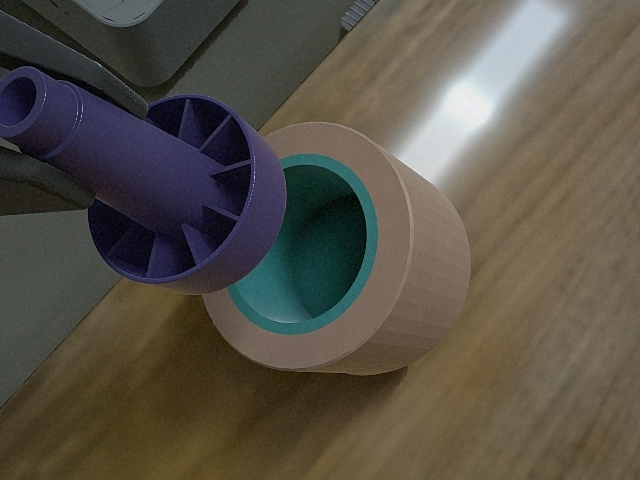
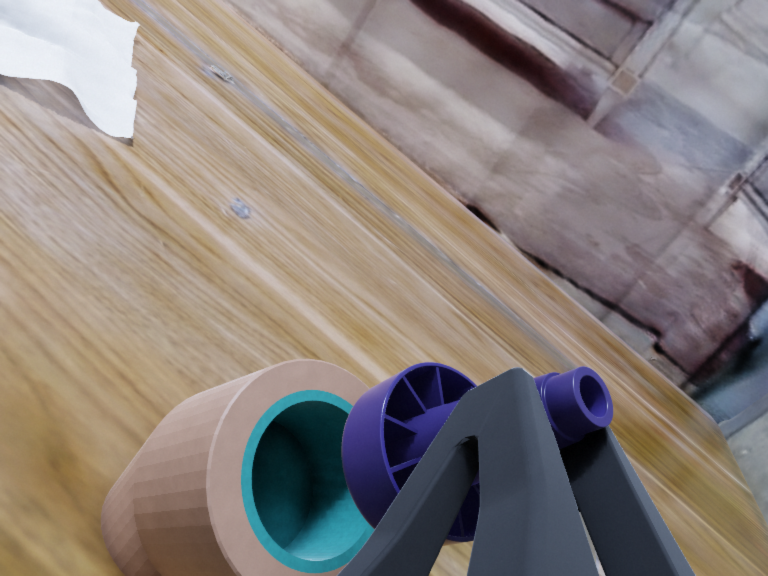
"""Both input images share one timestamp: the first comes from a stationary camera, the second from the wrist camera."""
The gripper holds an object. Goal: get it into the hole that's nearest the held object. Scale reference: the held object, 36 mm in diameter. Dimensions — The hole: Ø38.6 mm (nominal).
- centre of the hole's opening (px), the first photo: (294, 242)
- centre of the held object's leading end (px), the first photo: (212, 210)
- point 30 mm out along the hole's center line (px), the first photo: (216, 215)
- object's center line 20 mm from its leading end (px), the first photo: (151, 176)
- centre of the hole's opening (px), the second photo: (319, 477)
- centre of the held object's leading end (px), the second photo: (402, 464)
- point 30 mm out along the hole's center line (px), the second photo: (399, 466)
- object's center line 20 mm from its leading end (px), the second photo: (467, 441)
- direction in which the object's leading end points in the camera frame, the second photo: [-0.62, 0.41, 0.67]
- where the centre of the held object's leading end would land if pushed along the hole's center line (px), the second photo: (317, 476)
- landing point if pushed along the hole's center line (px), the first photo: (294, 239)

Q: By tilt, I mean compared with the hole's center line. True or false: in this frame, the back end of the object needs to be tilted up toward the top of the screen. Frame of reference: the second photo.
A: False

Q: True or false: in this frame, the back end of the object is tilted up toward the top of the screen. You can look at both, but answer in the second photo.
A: True

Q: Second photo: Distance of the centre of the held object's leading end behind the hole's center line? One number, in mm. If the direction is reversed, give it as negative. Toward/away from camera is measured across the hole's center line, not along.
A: -0.6

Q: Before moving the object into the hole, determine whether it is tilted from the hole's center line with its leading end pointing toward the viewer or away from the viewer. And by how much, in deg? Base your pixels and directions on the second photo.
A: 1° away

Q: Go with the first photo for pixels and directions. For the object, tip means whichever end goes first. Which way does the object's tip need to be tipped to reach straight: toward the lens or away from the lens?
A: Toward the lens, by 5°.

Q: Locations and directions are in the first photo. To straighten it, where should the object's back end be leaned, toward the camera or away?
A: It should be leaned away from the camera.
